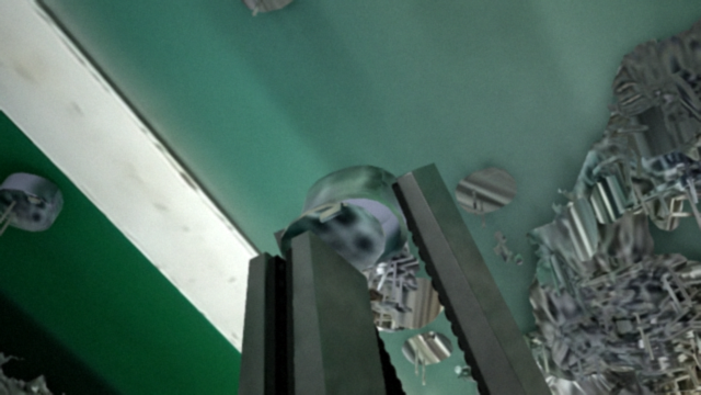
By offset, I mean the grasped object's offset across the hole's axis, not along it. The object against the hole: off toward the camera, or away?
toward the camera

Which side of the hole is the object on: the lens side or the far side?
the lens side

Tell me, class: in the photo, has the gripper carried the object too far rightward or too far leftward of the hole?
It has carried it too far leftward.

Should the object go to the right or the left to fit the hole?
It should go to the right.
